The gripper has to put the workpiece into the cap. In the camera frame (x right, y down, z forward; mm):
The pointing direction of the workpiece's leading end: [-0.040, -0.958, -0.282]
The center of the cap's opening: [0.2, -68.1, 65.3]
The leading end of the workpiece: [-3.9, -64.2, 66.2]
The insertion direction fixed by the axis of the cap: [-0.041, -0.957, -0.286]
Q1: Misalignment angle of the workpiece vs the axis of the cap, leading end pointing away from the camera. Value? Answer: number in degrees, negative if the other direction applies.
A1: 0
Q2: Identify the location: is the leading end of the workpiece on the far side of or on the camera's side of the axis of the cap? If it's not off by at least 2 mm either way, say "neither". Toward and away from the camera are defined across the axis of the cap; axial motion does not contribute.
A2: neither
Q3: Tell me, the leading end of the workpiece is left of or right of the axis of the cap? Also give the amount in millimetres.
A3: 4.3 mm left
